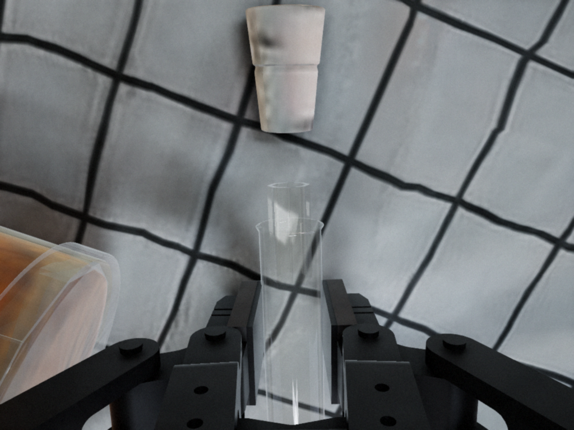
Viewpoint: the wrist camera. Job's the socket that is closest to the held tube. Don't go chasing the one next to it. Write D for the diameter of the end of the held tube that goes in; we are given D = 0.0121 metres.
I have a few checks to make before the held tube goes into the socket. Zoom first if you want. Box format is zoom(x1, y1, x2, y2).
zoom(180, 120, 410, 350)
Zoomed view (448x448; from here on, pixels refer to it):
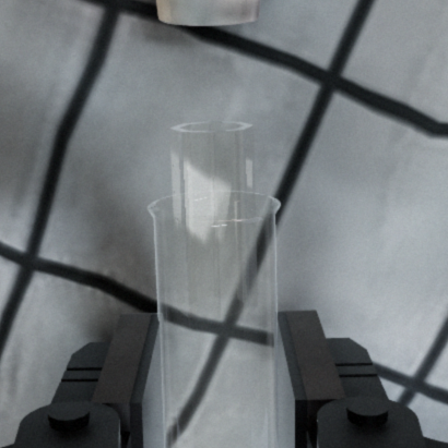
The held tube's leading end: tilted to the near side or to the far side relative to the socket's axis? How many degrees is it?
6.2 degrees to the far side
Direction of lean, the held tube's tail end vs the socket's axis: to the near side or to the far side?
near side
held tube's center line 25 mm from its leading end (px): [216, 281]
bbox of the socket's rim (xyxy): [163, 13, 253, 25]
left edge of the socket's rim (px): [163, 20]
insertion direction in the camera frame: [-0.02, -0.95, -0.30]
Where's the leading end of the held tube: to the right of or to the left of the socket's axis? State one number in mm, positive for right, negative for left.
0.2
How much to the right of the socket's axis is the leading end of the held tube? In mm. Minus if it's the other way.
0.2
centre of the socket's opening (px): [208, 19]
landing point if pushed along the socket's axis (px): [210, 17]
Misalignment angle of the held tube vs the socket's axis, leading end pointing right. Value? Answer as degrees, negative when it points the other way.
-1.0
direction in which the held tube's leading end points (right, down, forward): [-0.03, -0.98, -0.20]
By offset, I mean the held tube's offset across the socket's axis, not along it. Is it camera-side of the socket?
No.
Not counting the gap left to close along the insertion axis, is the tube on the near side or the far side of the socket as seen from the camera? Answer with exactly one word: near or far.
far
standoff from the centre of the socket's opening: 16.8 mm
